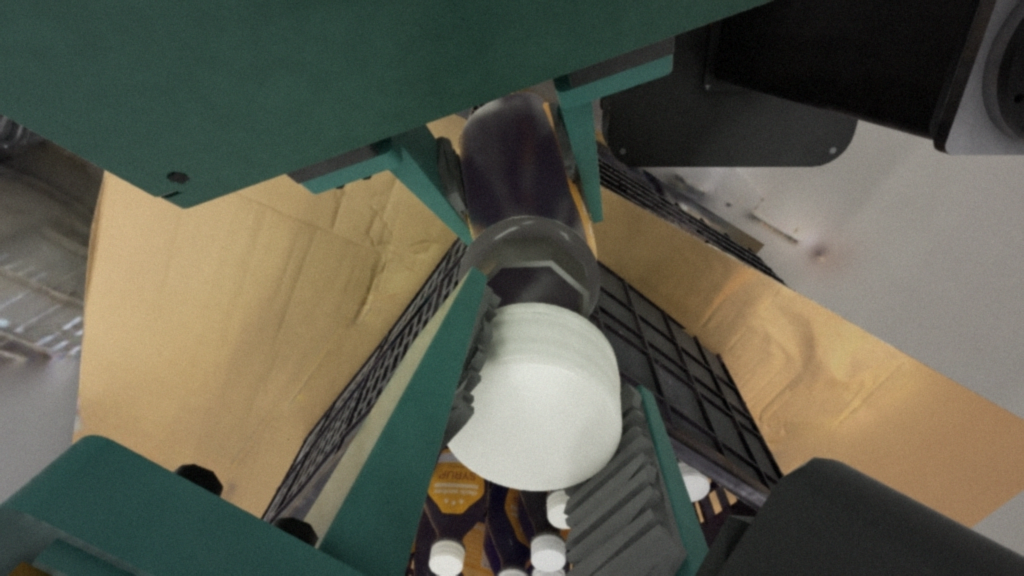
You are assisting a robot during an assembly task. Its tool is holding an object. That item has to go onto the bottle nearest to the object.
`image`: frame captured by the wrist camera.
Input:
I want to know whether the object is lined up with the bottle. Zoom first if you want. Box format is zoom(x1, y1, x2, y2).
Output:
zoom(360, 200, 670, 510)
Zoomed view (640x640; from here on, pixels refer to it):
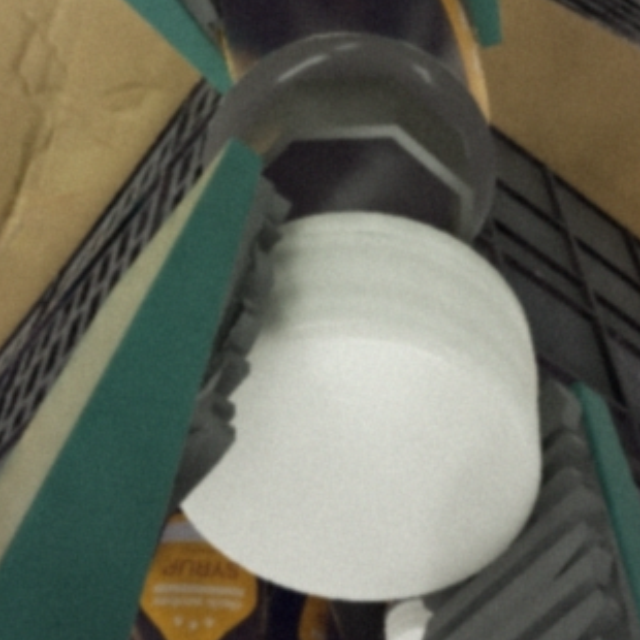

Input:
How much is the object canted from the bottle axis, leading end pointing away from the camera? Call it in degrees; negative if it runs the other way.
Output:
-3.0

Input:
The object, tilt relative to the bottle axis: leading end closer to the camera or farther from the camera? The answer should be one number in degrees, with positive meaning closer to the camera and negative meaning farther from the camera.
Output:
3.0

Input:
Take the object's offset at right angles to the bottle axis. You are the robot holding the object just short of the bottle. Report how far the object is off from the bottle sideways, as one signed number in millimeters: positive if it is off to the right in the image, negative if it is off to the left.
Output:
+2 mm

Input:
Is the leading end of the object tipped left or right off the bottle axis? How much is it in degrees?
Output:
4.0° right

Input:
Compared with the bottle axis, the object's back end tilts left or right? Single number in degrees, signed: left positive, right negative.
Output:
4.0

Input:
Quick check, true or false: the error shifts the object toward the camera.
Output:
False

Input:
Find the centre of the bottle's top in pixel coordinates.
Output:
[348, 242]

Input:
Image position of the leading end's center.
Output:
[361, 352]

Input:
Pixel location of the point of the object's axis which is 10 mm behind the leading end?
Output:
[354, 414]

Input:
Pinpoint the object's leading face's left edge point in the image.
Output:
[197, 341]

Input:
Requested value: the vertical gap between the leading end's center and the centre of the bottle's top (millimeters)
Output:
12

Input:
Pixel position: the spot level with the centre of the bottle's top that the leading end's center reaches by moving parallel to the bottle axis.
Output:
[362, 294]

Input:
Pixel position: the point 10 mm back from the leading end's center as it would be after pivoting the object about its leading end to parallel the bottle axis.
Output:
[361, 410]
